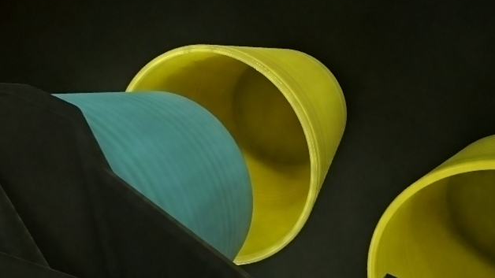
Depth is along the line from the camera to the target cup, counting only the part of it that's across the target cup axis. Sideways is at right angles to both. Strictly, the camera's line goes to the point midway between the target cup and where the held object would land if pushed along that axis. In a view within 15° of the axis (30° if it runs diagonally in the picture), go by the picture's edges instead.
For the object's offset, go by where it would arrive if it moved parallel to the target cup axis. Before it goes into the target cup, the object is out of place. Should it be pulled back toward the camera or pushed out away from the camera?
Pushed out
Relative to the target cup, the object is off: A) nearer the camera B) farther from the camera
A
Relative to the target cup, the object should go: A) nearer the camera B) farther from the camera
B
